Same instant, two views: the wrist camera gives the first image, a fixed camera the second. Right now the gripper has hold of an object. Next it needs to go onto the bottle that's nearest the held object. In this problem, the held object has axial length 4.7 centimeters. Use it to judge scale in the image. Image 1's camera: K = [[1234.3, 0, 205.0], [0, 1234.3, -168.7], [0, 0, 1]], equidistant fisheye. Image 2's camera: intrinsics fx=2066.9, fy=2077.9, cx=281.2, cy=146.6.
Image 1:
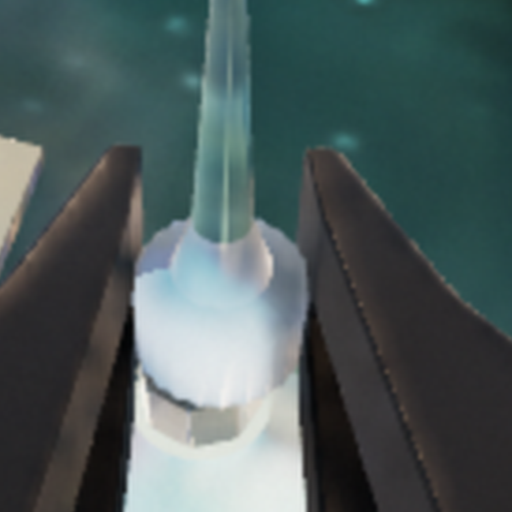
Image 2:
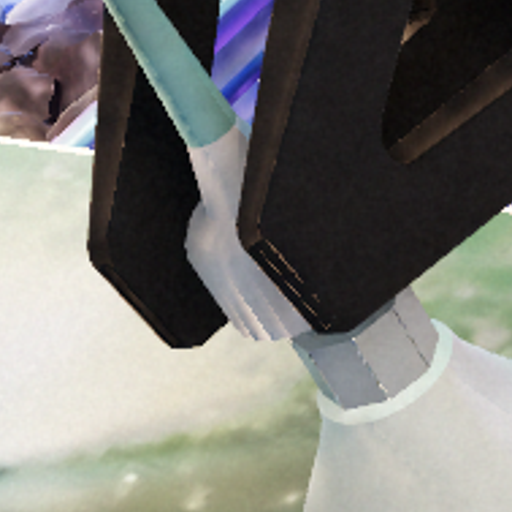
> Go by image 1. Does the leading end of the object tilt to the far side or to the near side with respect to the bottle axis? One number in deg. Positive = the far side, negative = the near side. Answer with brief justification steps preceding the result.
If it were straight, the object would be seen about 33° from end-on
It's seen about 33° from end-on
Its upper end leans 33 - 33 = 0°
Final answer: 0

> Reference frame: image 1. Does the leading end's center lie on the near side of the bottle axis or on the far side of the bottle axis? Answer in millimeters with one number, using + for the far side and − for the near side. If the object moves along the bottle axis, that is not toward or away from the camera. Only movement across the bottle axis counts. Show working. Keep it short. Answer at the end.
Image 1: leading end at (219, 337), bottle at (199, 357)
Image 2: leading end at (311, 283), bottle at (344, 304)
Let g be the gap along the axis, d the offset away from image 1's camera, and s the offset to the right in image 1
s ≈ 1.9 mm
In image 1 it looks 1.9 mm out along the axis: 0.53 g + 0.85 d - 0.01 s = 1.9
In image 2 it looks 3.2 mm out along the axis: 0.86 g - 0.36 d + 0.36 s = 3.2
Solving: g = 3.1 mm, d = 0.3 mm
Final answer: 0.3

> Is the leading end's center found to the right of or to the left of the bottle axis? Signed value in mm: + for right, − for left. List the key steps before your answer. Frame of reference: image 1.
Leading end at (219, 337), bottle at (199, 357)
Gap along the axis ≈ 3.1 mm
Pushed straight on, it lands at (219, 354)
Its miss has a component of 19.4 px right
Scale that way ≈ 10.35 px/mm
Offset = 19.4 / 10.35 = 1.9 mm
Final answer: 1.9
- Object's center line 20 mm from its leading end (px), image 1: (222, 208)
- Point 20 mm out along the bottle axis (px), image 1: (196, 234)
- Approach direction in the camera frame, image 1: [0.01, 0.83, 0.55]
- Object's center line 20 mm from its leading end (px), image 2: (203, 116)
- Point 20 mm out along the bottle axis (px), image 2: (241, 137)
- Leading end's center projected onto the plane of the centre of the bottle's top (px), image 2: (326, 308)

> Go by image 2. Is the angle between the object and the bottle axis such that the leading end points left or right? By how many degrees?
1° right
